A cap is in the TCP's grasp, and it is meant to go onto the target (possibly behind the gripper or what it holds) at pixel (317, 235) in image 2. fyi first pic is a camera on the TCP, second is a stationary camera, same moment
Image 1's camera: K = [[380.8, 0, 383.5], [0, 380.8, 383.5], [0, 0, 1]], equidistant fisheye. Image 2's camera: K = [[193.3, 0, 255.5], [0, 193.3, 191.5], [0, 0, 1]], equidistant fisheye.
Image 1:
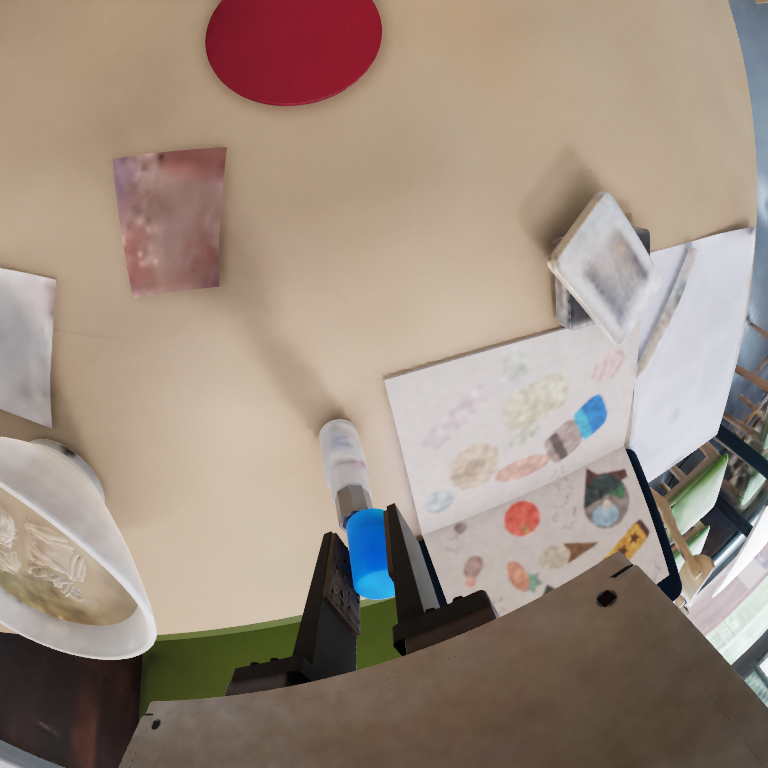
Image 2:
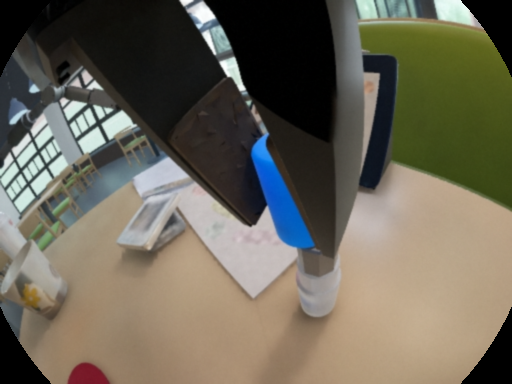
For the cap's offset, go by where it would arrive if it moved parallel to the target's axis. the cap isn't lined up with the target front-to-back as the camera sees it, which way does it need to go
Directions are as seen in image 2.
forward, toward the camera
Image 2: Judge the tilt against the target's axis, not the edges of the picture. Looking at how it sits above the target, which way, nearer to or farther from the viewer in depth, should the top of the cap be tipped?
Away from the viewer
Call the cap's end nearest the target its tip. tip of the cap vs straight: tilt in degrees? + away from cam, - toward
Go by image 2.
+4°
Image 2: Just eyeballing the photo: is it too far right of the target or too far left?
It's too far left.
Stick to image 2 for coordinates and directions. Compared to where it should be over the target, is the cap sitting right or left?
left
